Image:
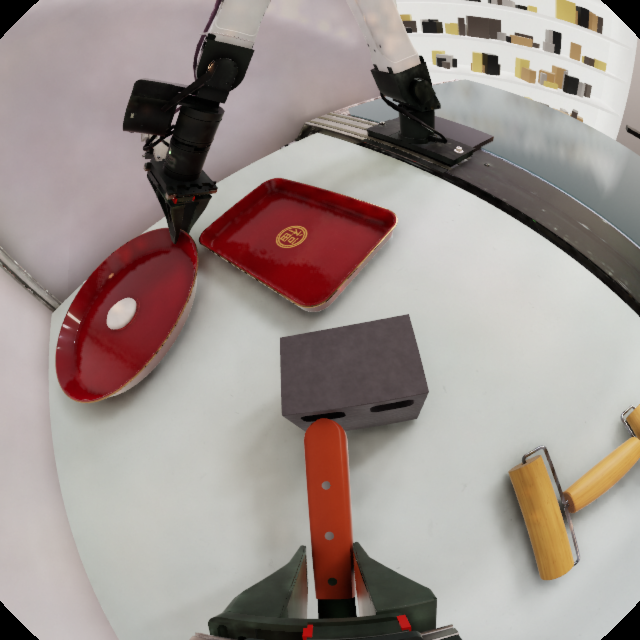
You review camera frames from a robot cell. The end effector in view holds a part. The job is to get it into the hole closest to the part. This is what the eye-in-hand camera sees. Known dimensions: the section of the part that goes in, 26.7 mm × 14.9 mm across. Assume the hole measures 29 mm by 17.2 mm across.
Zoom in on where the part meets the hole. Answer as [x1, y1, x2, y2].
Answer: [200, 350, 440, 590]
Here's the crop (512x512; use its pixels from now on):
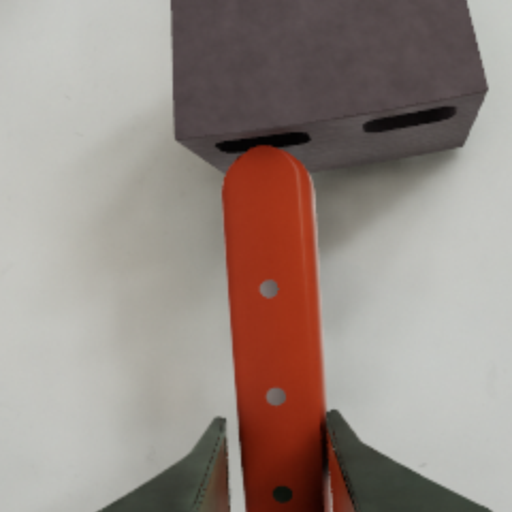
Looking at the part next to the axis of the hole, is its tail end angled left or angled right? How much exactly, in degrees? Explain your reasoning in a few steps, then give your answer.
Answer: Leading end at (265, 153)
50 mm back along its center line: (275, 315)
If it were straight, that would be at (280, 315)
The difference has a component of 4.4 px left
At about 3.58 px/mm, that's 4.4 / 3.58 = 1.2 mm
Its tail end leans asin(1.2 / 50) = 1° that way, so its leading end points right
Final answer: 1° left
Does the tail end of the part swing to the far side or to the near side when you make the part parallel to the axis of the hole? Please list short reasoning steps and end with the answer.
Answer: If it were straight, the part would be seen about 77° from end-on
It's seen about 71° from end-on
Its tail end leans 77 - 71 = 6° to the near side, so its leading end points to the far side
Final answer: Far side
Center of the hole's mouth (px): (263, 143)
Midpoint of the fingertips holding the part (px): (282, 458)
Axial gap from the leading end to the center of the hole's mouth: 3.7 mm
